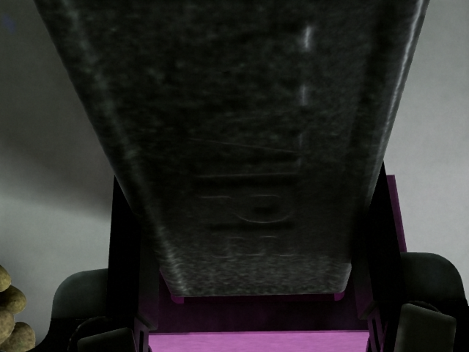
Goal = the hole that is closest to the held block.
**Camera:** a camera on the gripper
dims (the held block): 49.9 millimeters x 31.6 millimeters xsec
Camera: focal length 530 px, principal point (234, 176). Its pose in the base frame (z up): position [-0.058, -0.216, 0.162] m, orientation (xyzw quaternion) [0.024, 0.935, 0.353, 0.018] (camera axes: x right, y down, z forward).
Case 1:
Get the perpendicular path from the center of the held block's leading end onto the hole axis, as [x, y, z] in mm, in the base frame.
[0.2, -0.1, -0.1]
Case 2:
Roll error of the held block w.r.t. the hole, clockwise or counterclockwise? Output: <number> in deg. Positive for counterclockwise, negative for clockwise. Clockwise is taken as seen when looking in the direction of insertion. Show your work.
Across its leading end, its midline runs from (174, 249) to (339, 244)
Matched to the hole, that would run from (174, 248) to (339, 244)
So it's rolled about 0°
Answer: 0
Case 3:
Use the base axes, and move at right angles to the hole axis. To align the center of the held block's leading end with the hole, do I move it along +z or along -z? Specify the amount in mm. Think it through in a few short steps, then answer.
Move right ≈ -0.2 mm, along [-1.00, -0.02, -0.05]
Move farther from the camera ≈ 0.2 mm, along [0.06, -0.35, -0.93]
z: -0.2 × -0.05 + 0.2 × -0.93 = -0.2 mm
Answer: 0.2 mm -z
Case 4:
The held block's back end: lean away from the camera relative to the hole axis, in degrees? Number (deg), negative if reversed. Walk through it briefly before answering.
If it were straight, the held block would be seen about 20° from end-on
It's seen about 25° from end-on
Its back end leans 25 - 20 = 5° farther from the camera, so its leading end points closer to the camera
Answer: +5
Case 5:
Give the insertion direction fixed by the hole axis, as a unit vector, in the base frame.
[0.00, 0.94, -0.35]
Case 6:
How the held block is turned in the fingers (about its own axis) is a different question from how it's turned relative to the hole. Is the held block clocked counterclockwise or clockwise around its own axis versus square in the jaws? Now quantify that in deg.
1° clockwise
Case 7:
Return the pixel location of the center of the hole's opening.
(255, 249)
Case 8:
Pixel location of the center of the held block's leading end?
(256, 246)
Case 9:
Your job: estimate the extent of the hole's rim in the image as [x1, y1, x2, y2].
[170, 198, 345, 303]
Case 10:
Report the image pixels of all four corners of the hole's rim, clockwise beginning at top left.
(175, 203), (335, 198), (345, 300), (170, 303)
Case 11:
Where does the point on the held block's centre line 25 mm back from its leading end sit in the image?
(252, 205)
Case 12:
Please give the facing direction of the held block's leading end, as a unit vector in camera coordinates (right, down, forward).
[0.07, 0.54, 0.84]
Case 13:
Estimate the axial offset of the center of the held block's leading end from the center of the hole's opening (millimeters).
2.3
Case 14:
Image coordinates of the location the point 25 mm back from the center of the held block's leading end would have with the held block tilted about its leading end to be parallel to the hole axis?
(253, 212)
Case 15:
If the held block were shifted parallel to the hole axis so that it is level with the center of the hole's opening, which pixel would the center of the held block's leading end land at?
(256, 249)
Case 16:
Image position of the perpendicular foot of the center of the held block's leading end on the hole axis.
(255, 246)
